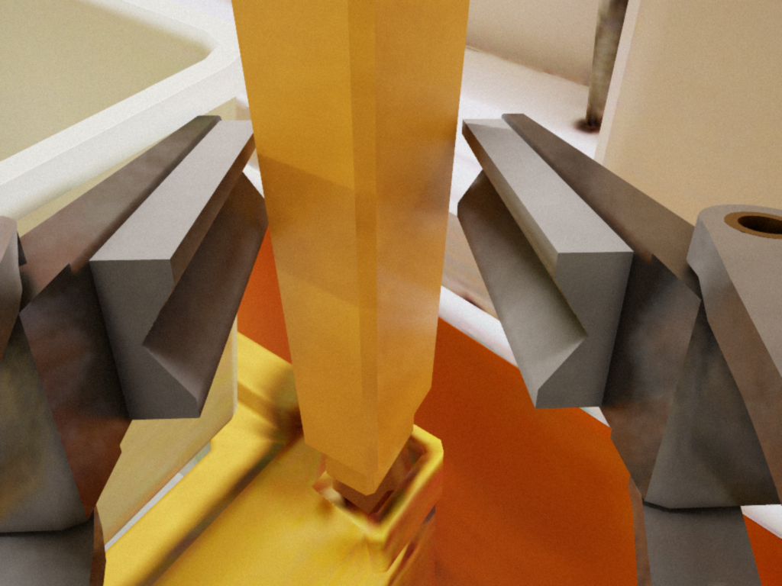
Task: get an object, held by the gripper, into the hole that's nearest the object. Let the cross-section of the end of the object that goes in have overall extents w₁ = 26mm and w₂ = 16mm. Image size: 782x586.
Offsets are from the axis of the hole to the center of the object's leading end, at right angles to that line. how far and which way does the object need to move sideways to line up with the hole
2 mm right
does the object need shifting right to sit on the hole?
yes
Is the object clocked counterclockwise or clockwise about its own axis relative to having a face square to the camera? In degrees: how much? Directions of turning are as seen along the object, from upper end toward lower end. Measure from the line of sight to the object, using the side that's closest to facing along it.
32° clockwise
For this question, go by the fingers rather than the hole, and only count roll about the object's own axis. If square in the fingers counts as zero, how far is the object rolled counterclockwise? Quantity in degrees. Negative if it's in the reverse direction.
-32
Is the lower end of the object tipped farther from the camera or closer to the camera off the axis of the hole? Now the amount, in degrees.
1° farther
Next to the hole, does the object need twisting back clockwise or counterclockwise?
clockwise
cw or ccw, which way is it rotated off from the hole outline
ccw
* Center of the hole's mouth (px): (378,466)
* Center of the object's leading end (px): (370,448)
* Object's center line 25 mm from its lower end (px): (369,397)
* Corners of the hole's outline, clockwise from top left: (382,420), (428,447), (373,518), (326,485)
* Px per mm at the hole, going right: 3.4
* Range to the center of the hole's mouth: 18.6 cm
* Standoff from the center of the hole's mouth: 10 mm
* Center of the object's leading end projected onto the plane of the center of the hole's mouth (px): (372,465)
